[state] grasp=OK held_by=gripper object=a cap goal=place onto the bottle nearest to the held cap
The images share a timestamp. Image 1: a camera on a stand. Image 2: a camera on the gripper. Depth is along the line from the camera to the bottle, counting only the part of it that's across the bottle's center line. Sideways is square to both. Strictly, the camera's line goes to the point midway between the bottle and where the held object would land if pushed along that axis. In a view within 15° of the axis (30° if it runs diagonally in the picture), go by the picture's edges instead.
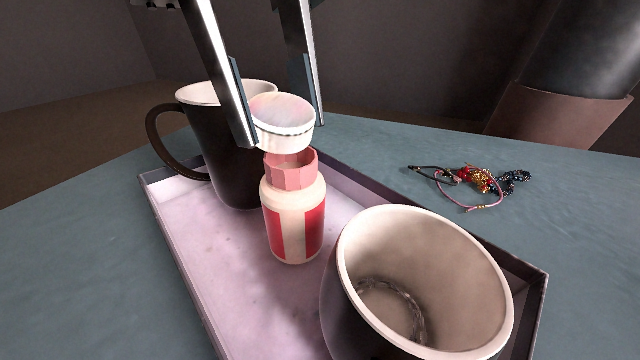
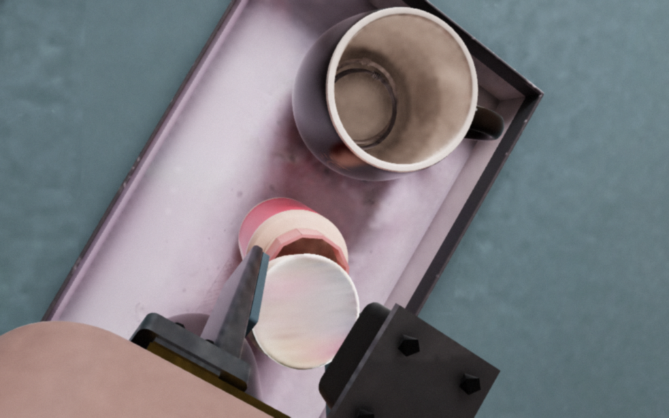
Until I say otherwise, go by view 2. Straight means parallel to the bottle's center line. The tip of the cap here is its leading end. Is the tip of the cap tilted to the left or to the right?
The tip is tilted to the left.
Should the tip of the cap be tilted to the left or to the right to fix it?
The tip should be tilted to the right.
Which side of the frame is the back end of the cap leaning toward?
Right
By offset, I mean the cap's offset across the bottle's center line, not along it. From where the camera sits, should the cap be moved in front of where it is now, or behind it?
in front
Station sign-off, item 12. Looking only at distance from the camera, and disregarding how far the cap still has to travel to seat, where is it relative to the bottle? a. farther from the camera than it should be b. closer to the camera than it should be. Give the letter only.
a
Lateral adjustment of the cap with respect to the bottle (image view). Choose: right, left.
Right
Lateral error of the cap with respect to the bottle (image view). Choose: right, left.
Left
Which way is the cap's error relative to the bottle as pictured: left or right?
Left
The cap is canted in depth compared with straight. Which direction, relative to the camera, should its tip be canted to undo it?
Toward the camera
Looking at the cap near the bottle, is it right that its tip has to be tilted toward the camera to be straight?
Yes
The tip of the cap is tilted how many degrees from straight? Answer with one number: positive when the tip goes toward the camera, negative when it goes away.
-7°
